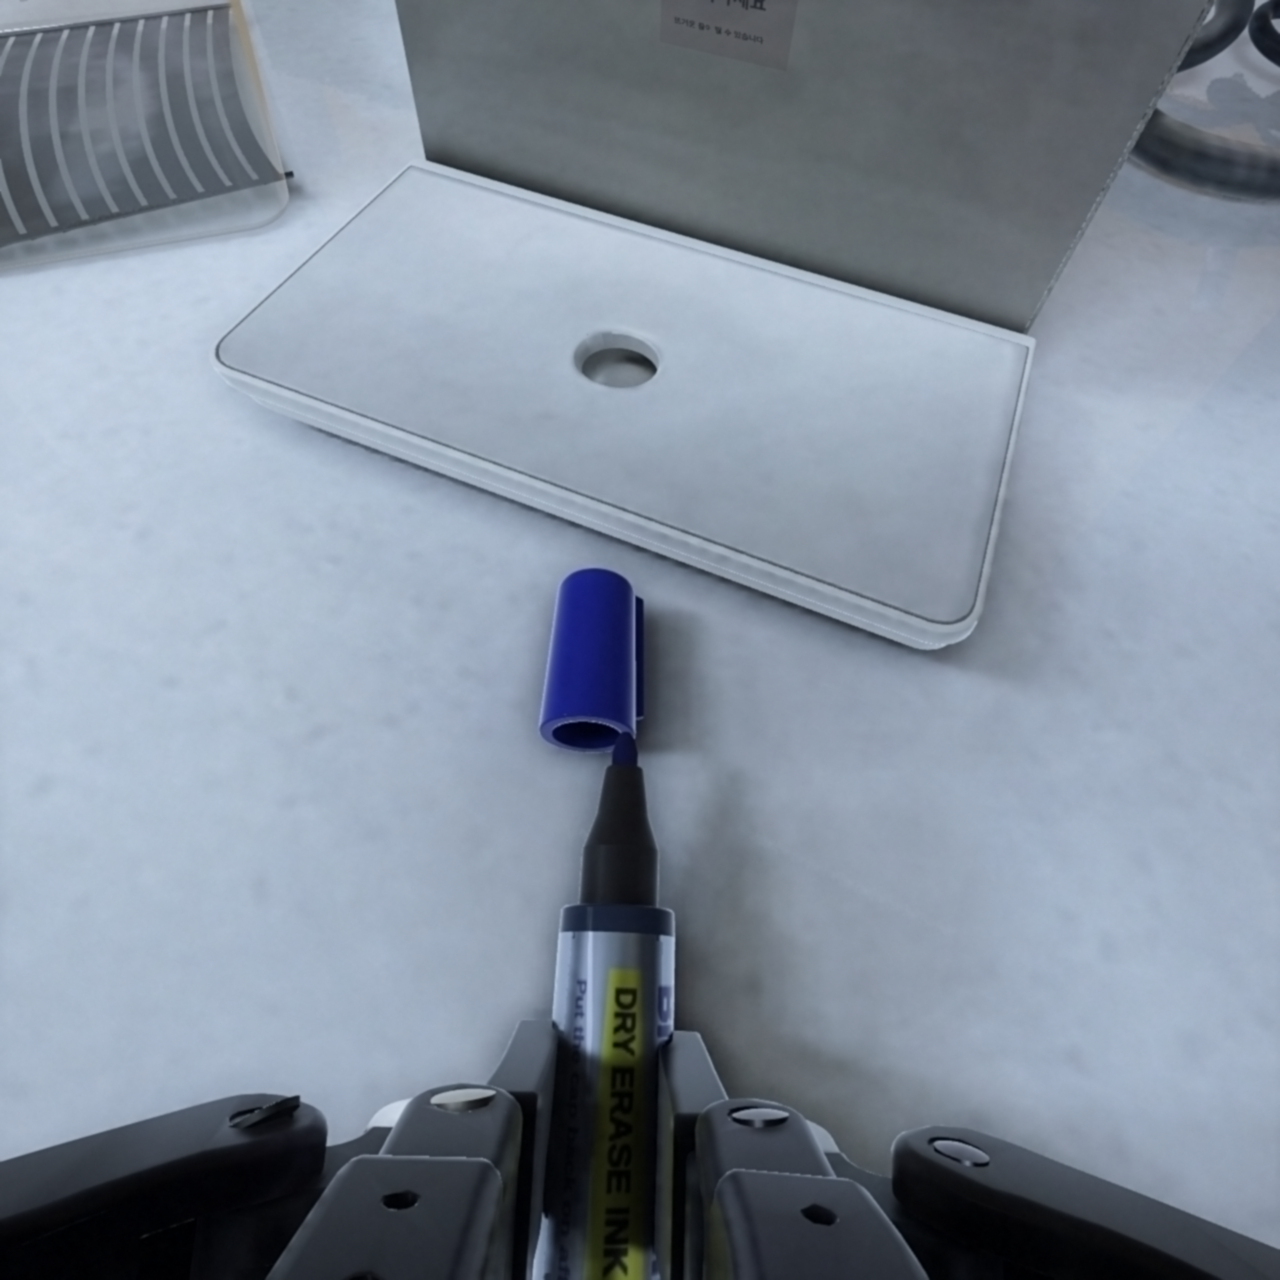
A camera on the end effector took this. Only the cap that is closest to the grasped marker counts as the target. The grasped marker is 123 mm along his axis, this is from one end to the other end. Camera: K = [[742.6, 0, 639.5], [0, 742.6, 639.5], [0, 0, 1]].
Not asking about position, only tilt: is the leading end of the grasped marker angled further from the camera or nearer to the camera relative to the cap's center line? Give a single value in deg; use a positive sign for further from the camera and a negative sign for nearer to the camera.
-5
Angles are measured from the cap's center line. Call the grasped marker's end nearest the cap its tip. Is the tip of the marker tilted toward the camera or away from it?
toward
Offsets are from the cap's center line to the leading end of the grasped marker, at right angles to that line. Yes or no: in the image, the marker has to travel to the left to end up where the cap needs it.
Yes
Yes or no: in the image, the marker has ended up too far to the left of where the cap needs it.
No
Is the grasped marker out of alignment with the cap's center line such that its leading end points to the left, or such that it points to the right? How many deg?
0 degrees
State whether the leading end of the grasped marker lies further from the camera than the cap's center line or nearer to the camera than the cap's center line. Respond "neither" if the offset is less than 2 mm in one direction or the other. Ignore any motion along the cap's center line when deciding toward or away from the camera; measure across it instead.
nearer
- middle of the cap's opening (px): [587, 735]
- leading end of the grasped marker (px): [626, 731]
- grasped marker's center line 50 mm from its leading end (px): [611, 1046]
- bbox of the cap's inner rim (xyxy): [551, 721, 622, 748]
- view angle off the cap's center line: 67 degrees
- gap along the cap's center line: 2.8 mm
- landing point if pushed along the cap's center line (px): [626, 717]
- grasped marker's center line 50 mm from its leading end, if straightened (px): [614, 1047]
